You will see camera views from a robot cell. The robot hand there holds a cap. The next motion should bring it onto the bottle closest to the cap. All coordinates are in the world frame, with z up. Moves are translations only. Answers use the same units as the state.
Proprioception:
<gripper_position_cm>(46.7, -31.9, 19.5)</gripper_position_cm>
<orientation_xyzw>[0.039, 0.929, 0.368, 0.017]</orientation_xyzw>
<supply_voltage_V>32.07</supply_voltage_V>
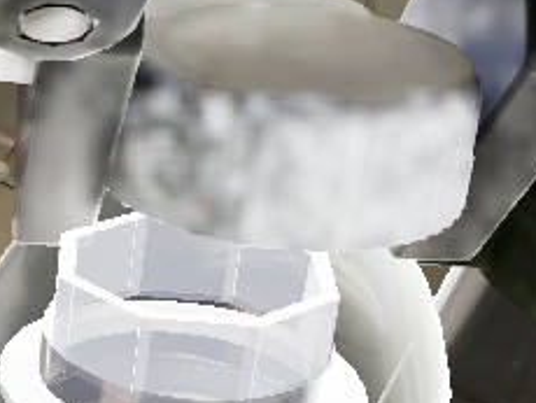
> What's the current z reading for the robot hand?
19.5 cm
